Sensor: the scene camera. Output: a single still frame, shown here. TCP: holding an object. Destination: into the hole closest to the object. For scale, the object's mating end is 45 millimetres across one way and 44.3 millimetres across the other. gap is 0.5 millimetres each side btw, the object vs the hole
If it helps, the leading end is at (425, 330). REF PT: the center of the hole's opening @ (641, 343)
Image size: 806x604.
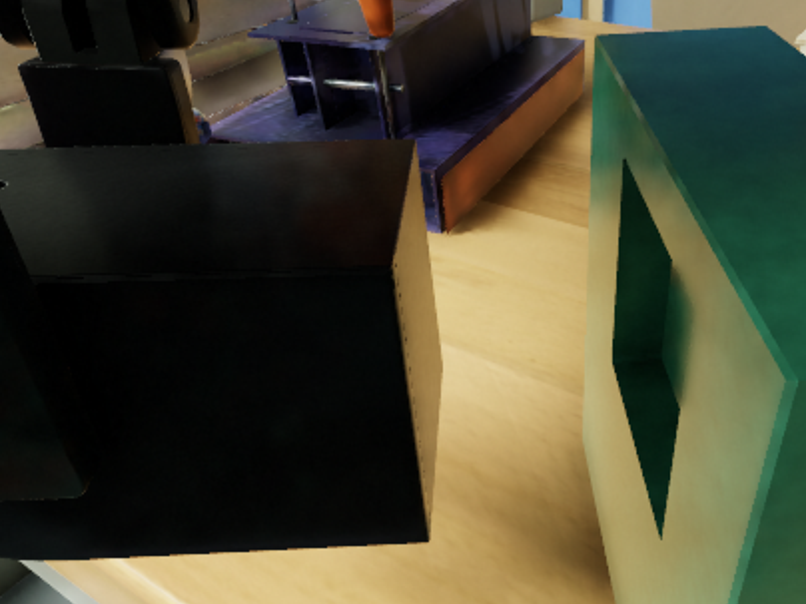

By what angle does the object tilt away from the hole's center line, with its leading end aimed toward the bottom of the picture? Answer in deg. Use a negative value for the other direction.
1
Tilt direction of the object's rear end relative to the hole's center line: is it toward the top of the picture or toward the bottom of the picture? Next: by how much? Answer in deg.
Up, 1°
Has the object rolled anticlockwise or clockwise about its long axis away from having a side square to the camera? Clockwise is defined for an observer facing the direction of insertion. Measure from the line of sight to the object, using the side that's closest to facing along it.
Clockwise
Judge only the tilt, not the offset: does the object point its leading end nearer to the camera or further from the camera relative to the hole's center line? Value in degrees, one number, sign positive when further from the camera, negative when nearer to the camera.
-1
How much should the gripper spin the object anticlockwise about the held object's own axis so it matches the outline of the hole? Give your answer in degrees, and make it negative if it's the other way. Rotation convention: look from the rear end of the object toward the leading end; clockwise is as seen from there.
-4
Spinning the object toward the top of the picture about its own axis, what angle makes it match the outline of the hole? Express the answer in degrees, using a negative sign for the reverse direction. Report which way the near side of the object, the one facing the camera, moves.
-4
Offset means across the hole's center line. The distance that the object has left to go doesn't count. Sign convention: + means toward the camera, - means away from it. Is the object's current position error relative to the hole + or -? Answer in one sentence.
The error is +.
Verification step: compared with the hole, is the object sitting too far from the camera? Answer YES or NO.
NO
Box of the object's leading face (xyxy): [390, 136, 444, 545]
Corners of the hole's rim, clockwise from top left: (623, 155), (695, 308), (661, 542), (611, 362)
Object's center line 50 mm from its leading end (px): (88, 349)
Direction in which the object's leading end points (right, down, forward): [1.00, -0.06, 0.03]
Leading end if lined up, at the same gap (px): (432, 358)
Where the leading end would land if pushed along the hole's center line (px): (651, 314)
